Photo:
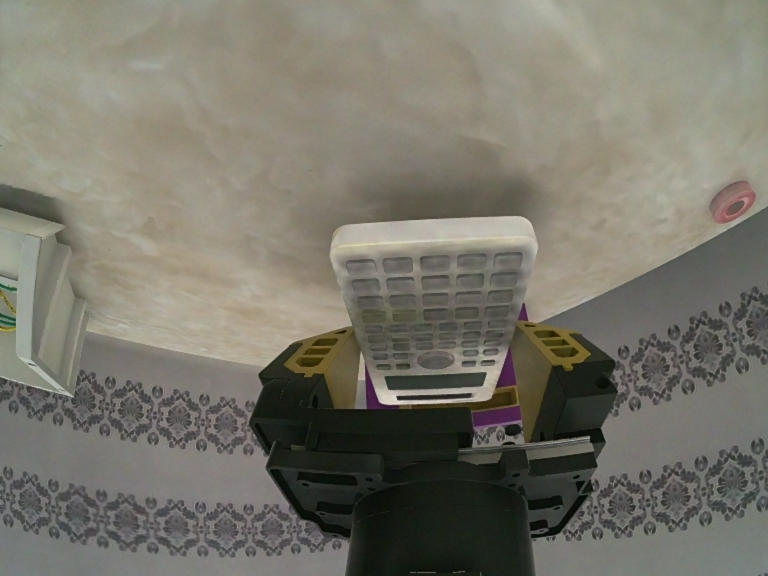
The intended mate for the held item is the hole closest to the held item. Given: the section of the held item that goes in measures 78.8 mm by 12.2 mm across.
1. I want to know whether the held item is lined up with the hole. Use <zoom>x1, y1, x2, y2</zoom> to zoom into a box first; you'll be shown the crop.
<zoom>300, 140, 600, 440</zoom>
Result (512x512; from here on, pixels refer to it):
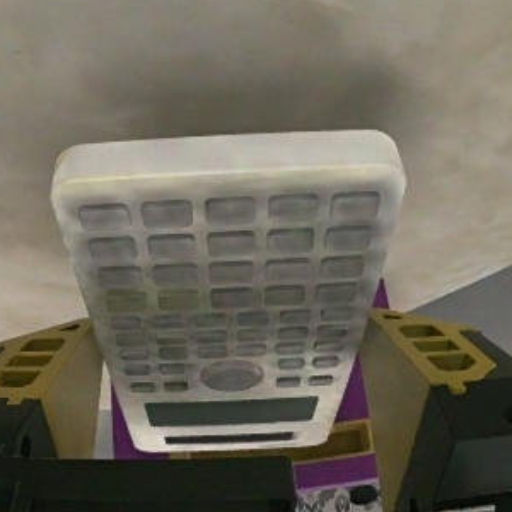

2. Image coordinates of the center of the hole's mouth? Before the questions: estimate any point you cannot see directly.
(279, 448)

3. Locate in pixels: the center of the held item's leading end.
(230, 437)

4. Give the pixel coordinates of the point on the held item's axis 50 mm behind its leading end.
(231, 387)

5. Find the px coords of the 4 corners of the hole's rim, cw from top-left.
(186, 443), (366, 421), (371, 451), (189, 473)

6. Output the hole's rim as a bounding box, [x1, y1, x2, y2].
[186, 421, 371, 473]

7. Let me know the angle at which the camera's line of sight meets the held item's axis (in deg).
20°

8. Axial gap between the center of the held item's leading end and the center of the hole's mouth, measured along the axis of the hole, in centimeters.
Unclear when looking along the axis: roughly 0.00 to 2.20 cm. A look from the side would settle it.

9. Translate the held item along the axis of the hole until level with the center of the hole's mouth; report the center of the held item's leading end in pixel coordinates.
(230, 442)

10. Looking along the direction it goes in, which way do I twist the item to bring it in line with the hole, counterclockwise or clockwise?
Twist it 4° counterclockwise.

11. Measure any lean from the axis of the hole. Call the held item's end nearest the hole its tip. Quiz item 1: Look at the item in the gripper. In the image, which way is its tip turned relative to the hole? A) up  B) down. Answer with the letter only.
B

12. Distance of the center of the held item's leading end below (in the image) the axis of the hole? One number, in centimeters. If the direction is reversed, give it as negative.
-0.41

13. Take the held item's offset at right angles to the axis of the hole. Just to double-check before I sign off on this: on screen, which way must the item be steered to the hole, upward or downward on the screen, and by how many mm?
Downward, 4.1 mm

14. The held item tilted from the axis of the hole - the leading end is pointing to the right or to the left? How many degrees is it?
Left, 1°
